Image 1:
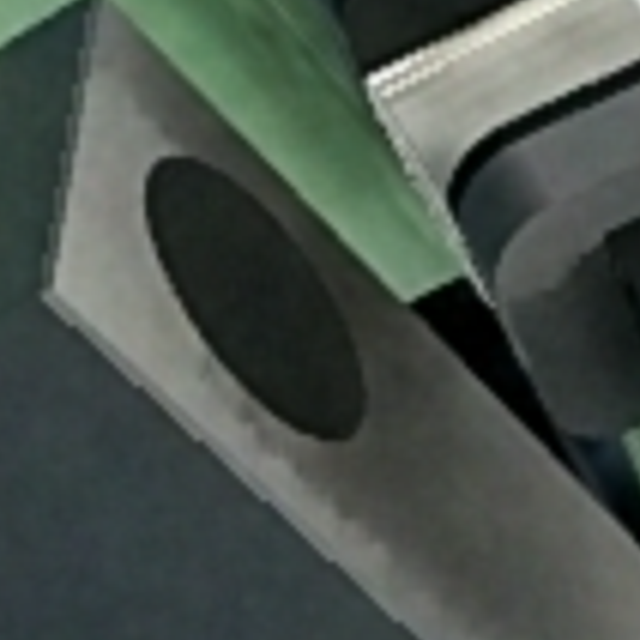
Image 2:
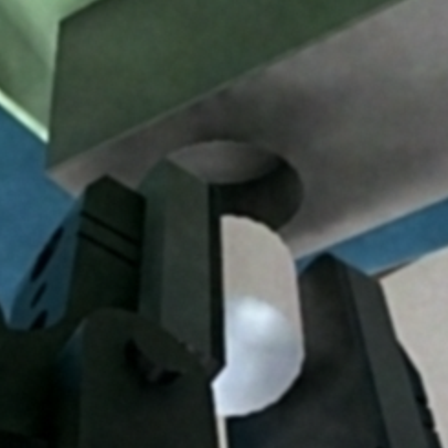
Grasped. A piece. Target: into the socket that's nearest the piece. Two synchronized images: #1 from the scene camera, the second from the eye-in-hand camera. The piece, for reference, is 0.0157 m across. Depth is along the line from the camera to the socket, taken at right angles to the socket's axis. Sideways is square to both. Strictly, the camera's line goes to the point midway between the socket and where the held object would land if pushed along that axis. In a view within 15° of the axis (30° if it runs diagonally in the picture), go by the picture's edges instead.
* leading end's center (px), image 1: [433, 203]
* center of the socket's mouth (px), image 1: [259, 299]
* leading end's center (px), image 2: [225, 275]
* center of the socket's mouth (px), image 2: [222, 194]
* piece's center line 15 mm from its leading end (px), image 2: [227, 350]
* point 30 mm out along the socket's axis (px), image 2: [225, 414]
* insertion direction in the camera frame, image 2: [-0.01, -0.79, 0.61]
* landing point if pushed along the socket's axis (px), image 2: [224, 191]
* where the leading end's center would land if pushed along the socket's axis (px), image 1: [266, 301]
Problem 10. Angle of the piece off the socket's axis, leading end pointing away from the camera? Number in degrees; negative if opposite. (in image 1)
-22.7
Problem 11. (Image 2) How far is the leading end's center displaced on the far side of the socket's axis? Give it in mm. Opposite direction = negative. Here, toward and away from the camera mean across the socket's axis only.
-0.6
